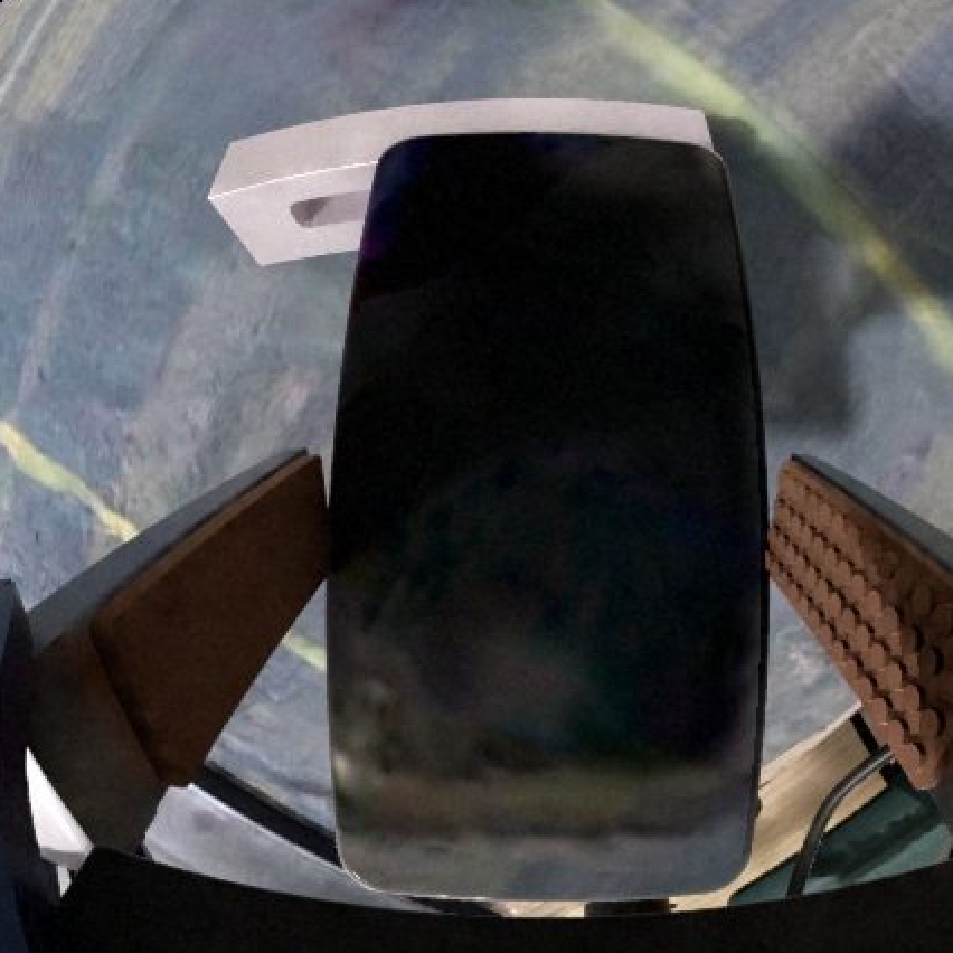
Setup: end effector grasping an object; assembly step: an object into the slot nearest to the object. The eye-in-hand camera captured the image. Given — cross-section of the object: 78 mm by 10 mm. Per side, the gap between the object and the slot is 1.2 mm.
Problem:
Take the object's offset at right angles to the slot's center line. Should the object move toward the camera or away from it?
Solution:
away
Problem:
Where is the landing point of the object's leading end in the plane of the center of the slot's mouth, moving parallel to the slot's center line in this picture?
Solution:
(552, 132)
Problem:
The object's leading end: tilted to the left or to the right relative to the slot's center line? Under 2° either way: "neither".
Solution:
neither
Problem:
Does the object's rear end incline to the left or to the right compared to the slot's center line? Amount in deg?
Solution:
0°
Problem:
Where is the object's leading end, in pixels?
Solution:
(553, 140)
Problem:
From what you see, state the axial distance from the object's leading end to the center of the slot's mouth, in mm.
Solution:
3
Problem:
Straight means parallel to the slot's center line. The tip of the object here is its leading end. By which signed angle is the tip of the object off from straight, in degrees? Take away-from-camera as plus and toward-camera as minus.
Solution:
-2°
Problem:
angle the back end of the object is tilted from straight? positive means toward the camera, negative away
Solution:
-2°
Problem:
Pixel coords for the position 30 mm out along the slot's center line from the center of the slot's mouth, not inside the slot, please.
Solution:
(421, 285)
